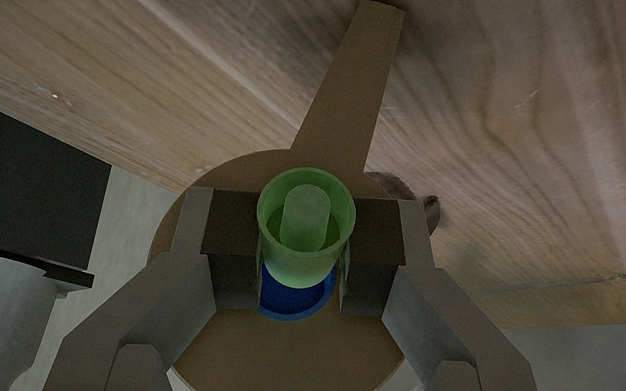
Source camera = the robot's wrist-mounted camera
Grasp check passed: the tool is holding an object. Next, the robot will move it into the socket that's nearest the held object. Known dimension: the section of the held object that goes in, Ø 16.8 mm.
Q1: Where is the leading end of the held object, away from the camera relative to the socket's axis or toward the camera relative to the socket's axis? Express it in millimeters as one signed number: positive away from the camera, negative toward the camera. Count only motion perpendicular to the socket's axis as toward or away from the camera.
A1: 2

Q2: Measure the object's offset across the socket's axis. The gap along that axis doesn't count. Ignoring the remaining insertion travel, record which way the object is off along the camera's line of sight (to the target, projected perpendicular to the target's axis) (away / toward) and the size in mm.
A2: Away, 2 mm

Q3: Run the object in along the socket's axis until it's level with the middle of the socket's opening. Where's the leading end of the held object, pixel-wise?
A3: x=297, y=264

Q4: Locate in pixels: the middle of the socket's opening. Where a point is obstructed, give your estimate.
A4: x=287, y=270

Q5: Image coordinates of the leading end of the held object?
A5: x=299, y=253

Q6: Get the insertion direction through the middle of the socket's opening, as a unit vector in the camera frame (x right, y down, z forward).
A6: [-0.07, 0.40, 0.91]

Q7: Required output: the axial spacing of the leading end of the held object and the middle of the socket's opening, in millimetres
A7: 9 mm

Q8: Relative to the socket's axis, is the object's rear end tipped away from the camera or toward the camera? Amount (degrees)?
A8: Away, 1°

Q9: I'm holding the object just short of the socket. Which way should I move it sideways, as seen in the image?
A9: Left.

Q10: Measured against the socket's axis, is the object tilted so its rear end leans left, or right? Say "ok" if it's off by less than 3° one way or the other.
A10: ok

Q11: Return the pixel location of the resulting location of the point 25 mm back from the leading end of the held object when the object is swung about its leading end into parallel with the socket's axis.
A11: x=305, y=209

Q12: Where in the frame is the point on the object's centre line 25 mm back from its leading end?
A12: x=307, y=208

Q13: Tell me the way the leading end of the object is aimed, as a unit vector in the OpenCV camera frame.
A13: [-0.08, 0.42, 0.91]

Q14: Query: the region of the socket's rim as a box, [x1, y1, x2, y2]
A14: [244, 230, 330, 314]
